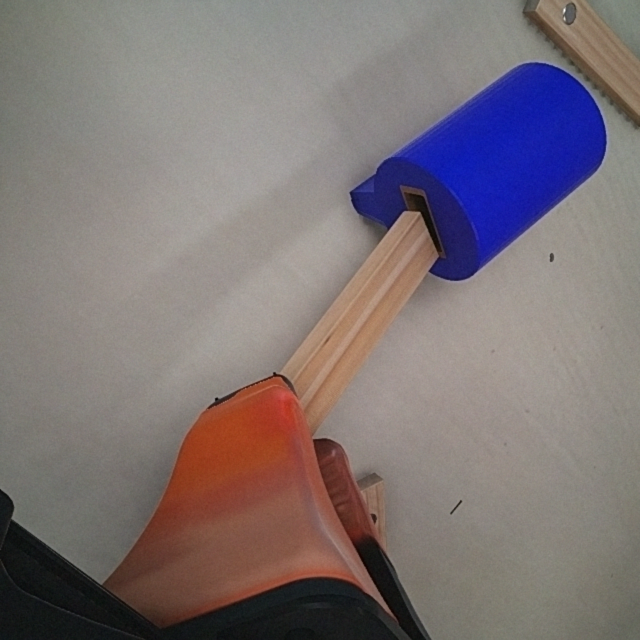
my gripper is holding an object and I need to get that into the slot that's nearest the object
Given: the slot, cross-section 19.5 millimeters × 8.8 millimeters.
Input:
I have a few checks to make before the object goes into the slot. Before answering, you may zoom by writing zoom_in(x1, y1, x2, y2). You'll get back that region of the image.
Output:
zoom_in(270, 190, 510, 430)
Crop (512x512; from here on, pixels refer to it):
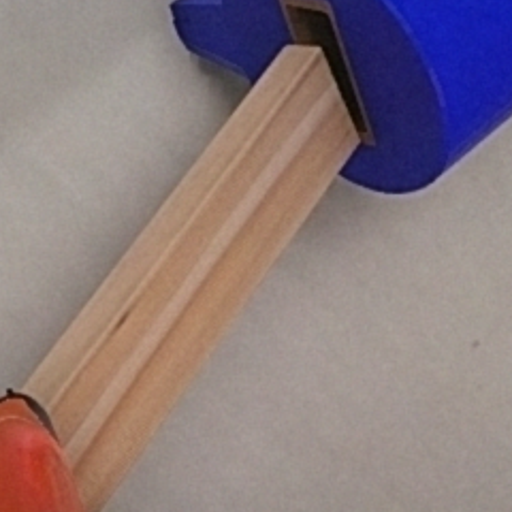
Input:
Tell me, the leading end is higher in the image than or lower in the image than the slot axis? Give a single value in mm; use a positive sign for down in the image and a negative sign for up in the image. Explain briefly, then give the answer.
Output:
Leading end at (324, 92), slot at (326, 69)
Gap along the axis ≈ 1.6 mm
Pushed straight in, it lands at (332, 86)
Its miss has a component of 17.2 px down in the image
Scale that way ≈ 7.25 px/mm
Offset = 17.2 / 7.25 = 2.4 mm
Answer: 2.4
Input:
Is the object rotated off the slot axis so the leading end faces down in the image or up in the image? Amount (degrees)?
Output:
up, 13 degrees
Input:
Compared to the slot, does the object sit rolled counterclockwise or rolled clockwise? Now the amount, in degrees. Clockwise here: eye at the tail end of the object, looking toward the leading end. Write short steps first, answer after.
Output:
Across its leading end, its midline runs from (303, 44) to (344, 138)
Matched to the slot, that would run from (302, 44) to (345, 138)
So it's rolled about 1° clockwise
Answer: clockwise, 1 degree
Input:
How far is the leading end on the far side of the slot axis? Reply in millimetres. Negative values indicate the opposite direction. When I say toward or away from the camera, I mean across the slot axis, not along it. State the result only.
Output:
1.6
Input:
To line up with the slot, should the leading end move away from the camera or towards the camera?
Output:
towards
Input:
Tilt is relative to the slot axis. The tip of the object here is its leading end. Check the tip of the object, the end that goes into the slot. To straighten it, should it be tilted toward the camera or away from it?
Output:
Toward the camera
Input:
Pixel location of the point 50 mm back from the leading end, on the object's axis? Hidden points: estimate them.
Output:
(127, 360)
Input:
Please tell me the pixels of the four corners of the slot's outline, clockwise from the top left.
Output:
(284, 3), (328, 13), (368, 133), (325, 120)
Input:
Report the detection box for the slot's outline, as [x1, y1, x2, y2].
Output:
[284, 3, 368, 133]
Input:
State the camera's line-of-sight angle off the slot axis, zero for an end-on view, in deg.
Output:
60 degrees
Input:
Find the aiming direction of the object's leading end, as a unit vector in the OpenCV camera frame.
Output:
[0.55, -0.72, 0.43]
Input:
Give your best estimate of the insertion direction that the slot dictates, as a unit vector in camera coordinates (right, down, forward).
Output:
[0.75, -0.59, 0.31]
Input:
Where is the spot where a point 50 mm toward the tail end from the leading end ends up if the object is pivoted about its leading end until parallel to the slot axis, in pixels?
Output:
(49, 308)
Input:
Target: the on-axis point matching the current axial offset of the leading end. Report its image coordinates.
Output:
(318, 75)
